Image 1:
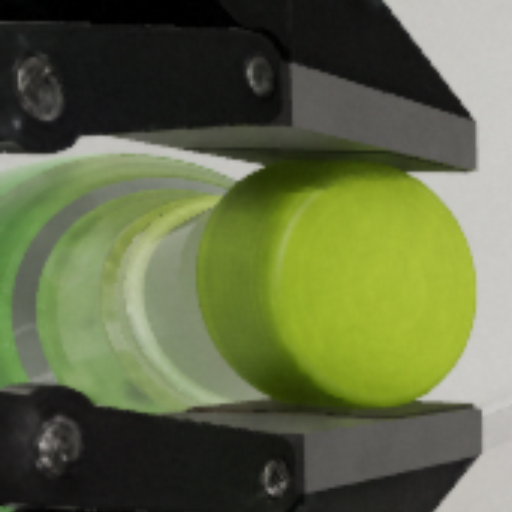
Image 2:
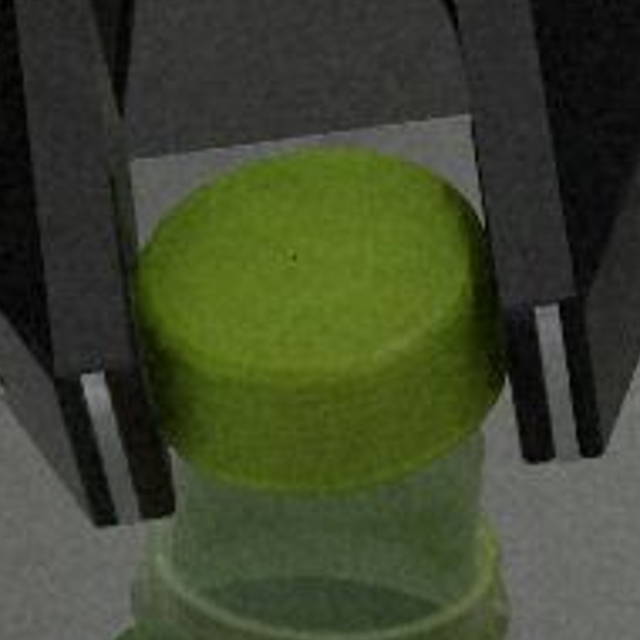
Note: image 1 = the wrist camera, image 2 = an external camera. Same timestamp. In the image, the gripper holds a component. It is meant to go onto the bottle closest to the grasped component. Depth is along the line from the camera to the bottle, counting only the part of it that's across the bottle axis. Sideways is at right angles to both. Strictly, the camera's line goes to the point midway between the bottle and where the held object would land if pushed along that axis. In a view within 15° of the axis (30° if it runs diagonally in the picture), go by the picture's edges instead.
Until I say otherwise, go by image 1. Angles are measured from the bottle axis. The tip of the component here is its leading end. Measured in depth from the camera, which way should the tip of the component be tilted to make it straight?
Away from the camera

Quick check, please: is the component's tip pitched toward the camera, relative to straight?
Yes

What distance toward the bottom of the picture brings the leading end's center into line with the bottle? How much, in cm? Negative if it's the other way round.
-0.05

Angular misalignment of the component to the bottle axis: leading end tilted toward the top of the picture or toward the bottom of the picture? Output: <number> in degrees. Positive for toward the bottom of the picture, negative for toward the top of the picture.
-15

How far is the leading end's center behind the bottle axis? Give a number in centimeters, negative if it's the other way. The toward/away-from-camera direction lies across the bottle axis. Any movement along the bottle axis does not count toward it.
-0.03

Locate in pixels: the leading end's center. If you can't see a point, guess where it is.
[316, 285]

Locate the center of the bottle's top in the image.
[291, 291]

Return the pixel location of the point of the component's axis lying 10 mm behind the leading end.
[372, 287]

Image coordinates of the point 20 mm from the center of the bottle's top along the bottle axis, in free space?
[371, 258]

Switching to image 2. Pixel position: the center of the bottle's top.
[331, 438]

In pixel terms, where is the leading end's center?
[328, 370]

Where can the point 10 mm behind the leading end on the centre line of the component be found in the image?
[311, 279]

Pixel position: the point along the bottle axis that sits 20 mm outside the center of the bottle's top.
[344, 227]

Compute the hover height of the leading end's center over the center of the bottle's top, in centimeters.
0.65 cm

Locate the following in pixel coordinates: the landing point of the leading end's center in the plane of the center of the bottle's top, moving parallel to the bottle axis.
[324, 437]

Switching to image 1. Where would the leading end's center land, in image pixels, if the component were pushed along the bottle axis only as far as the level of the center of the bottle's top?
[291, 295]
